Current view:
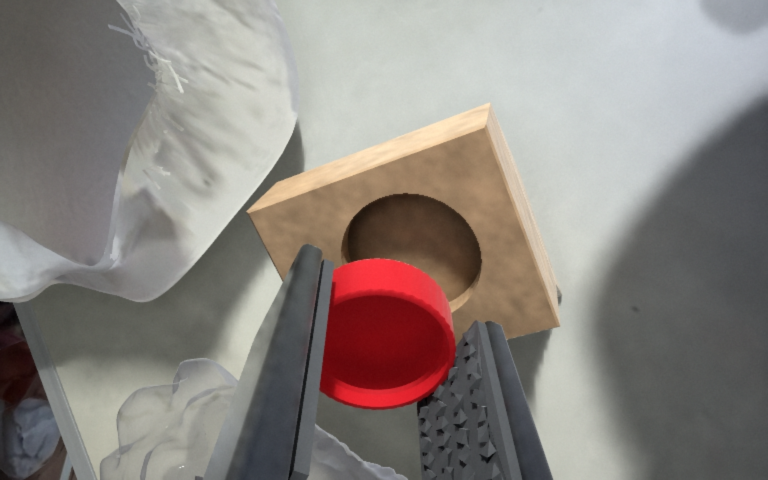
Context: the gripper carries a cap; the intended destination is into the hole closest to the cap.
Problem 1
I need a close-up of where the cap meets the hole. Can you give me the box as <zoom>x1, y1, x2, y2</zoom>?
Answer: <zoom>230, 80, 580, 430</zoom>
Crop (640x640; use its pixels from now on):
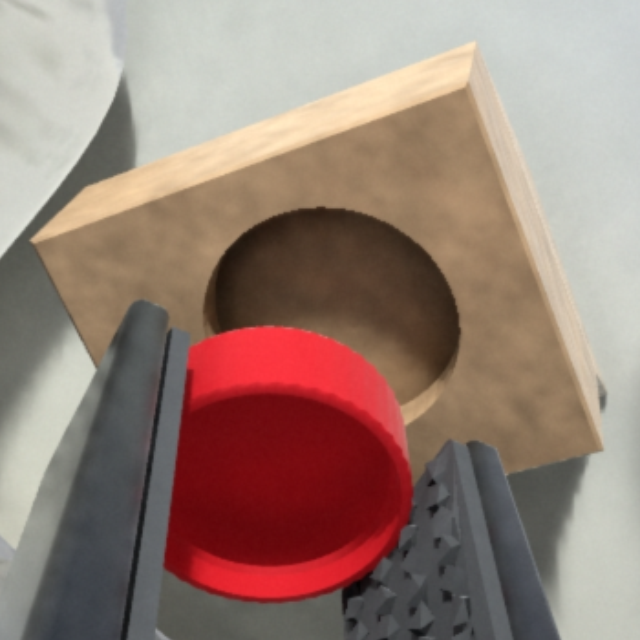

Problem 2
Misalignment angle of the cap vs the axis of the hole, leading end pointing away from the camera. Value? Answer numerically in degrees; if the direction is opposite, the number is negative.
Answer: -3

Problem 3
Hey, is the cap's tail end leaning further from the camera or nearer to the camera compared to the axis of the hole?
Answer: further

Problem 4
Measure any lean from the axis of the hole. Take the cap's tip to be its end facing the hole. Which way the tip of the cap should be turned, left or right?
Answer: It should be turned to the right.

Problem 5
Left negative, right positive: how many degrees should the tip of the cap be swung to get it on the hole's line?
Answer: 12°

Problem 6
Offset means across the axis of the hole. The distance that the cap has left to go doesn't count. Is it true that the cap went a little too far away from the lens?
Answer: No

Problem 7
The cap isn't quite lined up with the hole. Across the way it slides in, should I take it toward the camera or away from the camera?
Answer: away
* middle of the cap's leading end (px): (269, 433)
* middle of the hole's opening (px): (328, 329)
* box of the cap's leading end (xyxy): [136, 320, 404, 534]
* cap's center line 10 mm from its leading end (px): (269, 492)
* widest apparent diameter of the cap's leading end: 268 px
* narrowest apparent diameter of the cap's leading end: 213 px
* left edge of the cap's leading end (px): (139, 402)
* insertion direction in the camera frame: [0.19, -0.41, 0.89]
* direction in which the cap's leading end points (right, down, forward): [0.00, -0.51, 0.86]
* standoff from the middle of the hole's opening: 31.7 mm
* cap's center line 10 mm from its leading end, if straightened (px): (250, 482)
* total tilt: 13 deg
